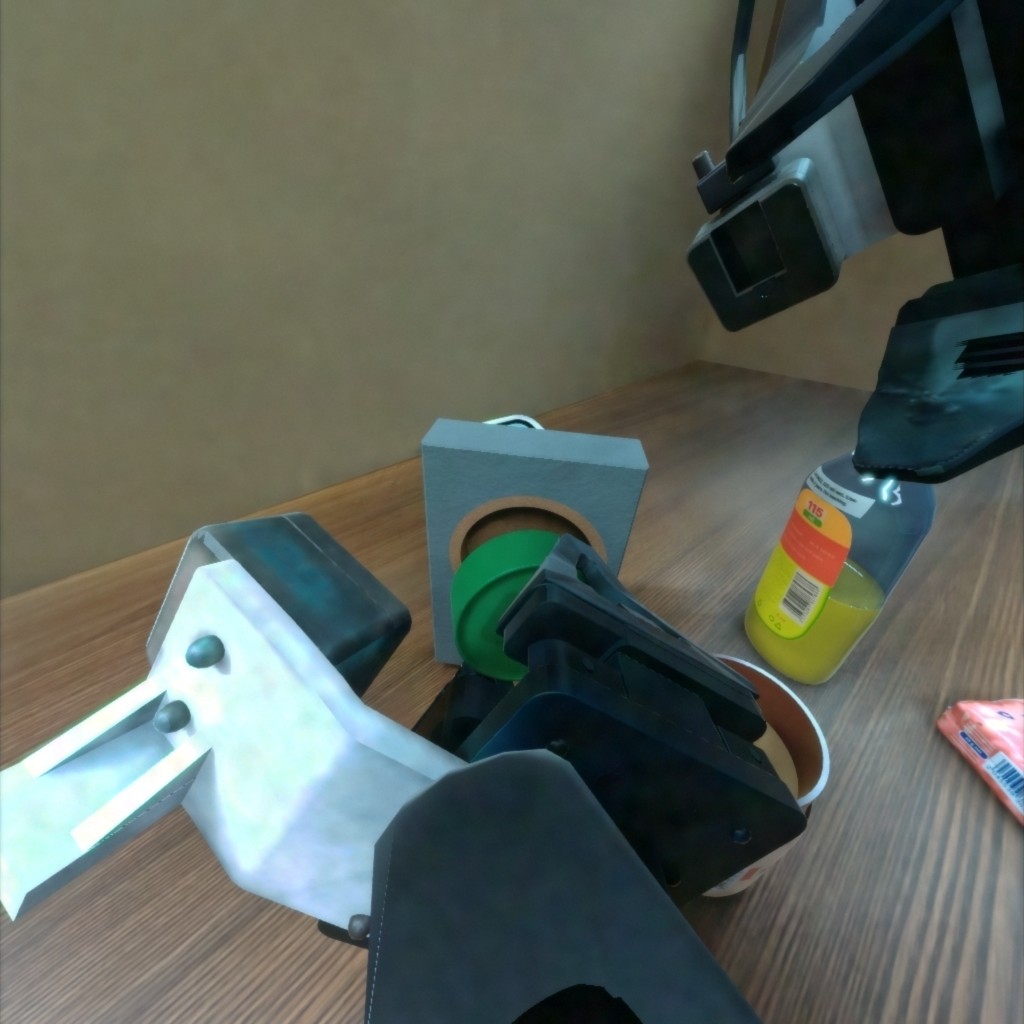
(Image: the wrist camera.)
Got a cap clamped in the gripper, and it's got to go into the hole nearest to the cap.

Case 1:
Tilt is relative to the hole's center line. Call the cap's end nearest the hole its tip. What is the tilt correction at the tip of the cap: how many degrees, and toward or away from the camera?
6° toward the camera
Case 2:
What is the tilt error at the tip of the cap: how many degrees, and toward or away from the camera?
6° away from the camera
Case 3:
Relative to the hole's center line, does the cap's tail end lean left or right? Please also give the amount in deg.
Right, 16 degrees
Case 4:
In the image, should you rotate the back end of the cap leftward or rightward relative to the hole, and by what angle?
Leftward, 16°
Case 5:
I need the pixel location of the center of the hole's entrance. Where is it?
[526, 563]
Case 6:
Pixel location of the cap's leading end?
[522, 590]
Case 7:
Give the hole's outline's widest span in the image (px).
135 px
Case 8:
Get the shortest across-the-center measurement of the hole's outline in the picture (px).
102 px
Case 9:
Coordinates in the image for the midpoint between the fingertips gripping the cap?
[528, 603]
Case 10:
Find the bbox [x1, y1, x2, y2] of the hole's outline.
[460, 506, 594, 610]
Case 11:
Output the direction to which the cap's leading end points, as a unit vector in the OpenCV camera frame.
[-0.17, -0.48, 0.86]
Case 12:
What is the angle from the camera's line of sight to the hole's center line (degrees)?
41 degrees
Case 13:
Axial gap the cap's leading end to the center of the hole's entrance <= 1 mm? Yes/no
No
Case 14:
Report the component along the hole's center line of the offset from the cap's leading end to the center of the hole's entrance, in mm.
20 mm
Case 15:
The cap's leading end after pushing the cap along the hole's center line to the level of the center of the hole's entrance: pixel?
[526, 563]
